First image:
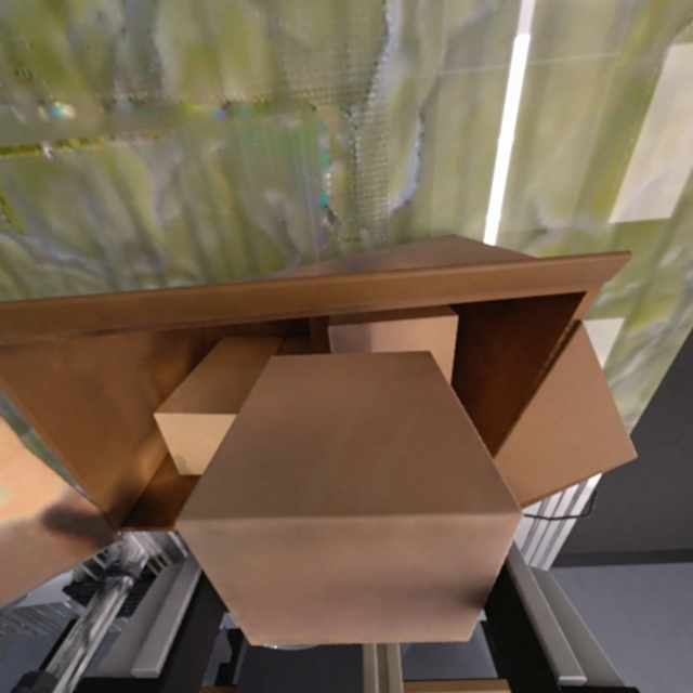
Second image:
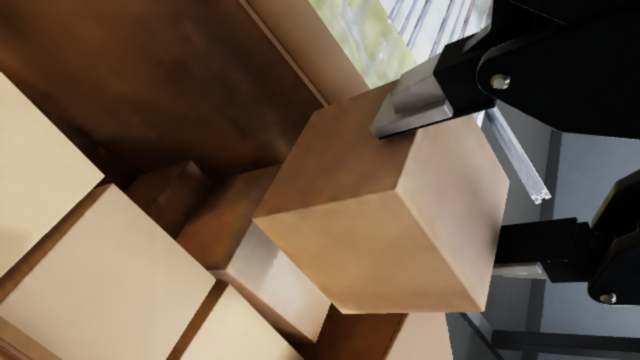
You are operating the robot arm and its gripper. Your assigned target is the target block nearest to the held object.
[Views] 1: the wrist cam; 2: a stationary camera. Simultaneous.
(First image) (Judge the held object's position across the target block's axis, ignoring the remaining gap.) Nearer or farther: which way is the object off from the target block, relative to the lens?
Nearer
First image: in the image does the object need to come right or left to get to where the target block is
left
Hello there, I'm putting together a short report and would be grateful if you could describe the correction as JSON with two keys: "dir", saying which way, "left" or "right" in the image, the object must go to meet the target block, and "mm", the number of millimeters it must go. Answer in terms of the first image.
{"dir": "left", "mm": 18}
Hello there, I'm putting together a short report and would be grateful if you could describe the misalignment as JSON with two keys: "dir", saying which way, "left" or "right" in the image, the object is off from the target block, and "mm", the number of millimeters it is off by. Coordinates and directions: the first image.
{"dir": "right", "mm": 18}
